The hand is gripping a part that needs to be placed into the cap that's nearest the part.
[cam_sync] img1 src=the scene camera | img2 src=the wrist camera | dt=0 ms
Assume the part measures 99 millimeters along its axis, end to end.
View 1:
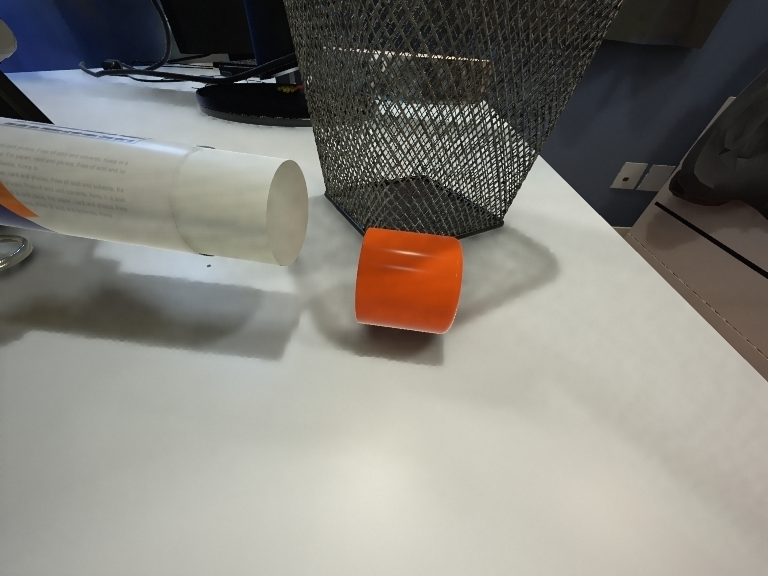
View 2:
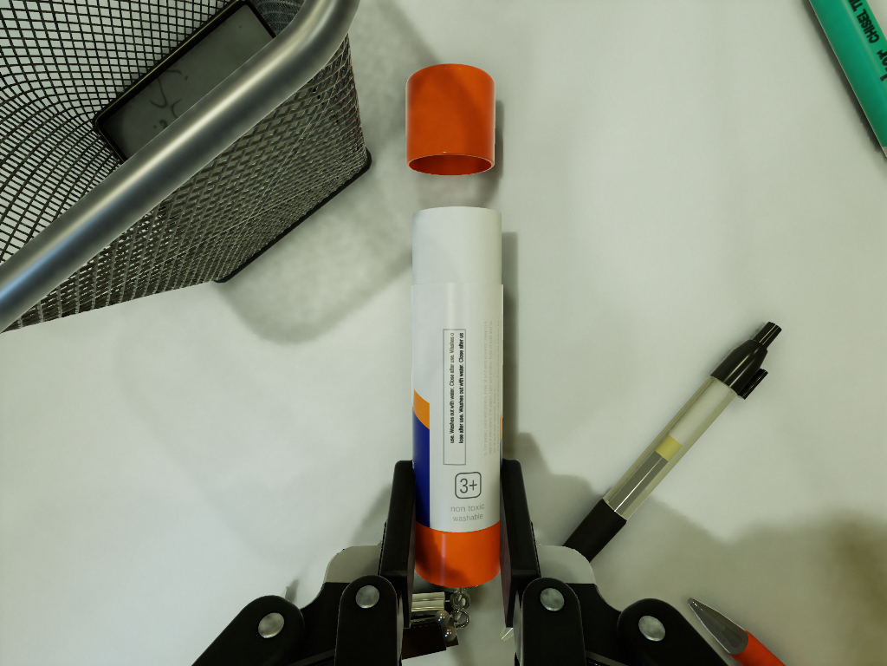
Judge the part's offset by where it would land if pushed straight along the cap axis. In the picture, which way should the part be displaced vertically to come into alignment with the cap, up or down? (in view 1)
Down
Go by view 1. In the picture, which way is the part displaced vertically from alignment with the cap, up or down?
Up
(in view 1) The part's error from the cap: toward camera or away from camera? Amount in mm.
Toward camera, 11.9 mm.
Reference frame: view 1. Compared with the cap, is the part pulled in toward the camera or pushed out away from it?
Pulled in
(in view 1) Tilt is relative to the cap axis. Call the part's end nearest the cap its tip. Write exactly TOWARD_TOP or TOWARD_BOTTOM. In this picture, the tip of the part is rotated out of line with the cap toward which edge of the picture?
TOWARD_BOTTOM
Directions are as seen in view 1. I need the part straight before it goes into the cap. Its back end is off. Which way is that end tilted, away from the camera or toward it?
Toward the camera.
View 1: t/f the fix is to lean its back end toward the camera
false
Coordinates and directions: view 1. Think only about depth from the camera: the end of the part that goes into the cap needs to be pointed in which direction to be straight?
Toward the camera
